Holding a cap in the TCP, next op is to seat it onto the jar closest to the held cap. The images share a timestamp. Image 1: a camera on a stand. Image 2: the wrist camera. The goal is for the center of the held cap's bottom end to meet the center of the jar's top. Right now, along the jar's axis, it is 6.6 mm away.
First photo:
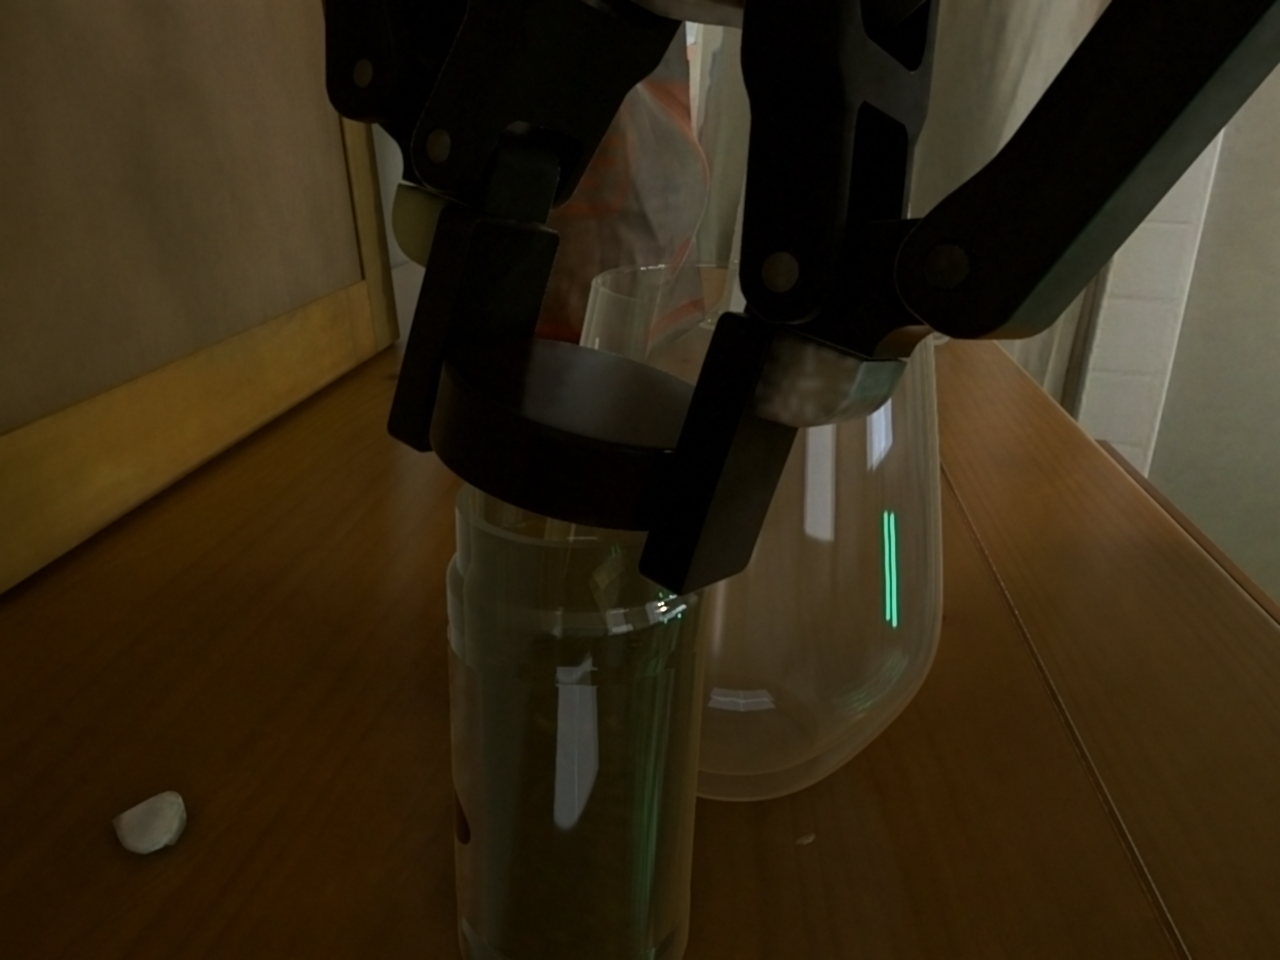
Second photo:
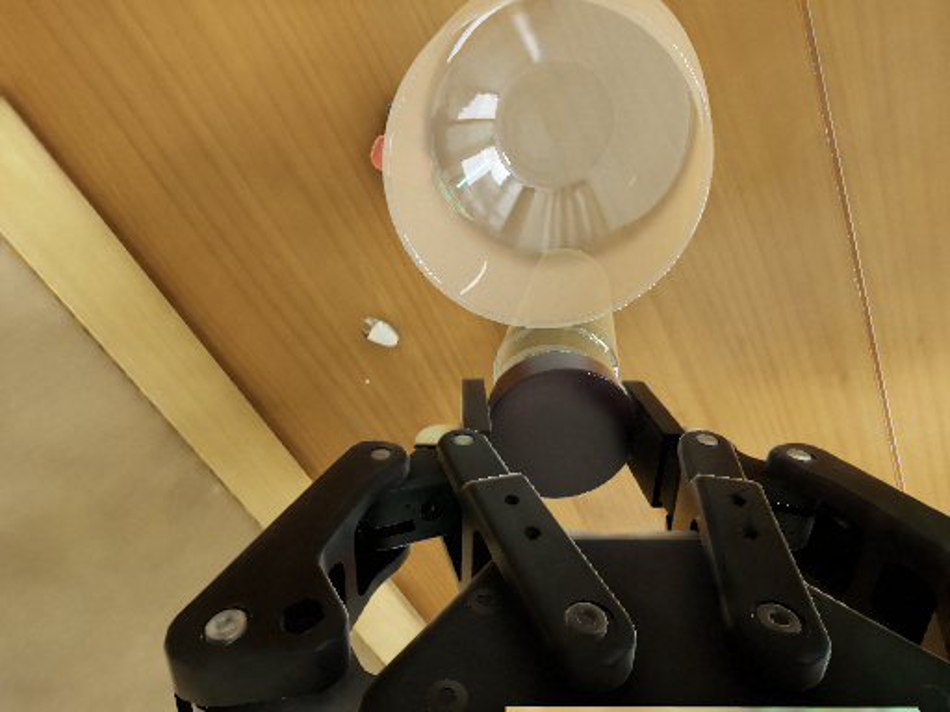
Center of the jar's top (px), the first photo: [581, 497]
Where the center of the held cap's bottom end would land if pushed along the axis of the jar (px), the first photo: [575, 502]
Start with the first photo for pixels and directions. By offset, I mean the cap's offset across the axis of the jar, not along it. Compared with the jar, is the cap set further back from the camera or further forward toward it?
Further forward
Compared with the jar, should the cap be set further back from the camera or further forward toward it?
Further back
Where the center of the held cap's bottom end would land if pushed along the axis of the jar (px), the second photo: [555, 404]
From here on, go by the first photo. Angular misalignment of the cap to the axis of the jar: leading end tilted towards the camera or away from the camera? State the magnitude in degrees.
Away, 3 degrees
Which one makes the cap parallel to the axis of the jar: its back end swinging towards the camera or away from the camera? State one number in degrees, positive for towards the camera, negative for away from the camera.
-3
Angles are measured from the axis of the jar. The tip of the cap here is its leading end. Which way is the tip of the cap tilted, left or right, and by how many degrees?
Left, 12 degrees
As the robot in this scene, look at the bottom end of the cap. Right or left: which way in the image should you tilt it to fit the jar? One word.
right
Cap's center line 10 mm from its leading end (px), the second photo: [560, 434]
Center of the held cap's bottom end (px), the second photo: [554, 416]
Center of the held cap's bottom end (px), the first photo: [576, 462]
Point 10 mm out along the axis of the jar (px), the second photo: [552, 416]
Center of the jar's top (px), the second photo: [553, 398]
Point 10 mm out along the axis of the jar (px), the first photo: [582, 436]
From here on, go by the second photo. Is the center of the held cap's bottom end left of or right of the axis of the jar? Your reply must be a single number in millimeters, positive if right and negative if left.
0.6
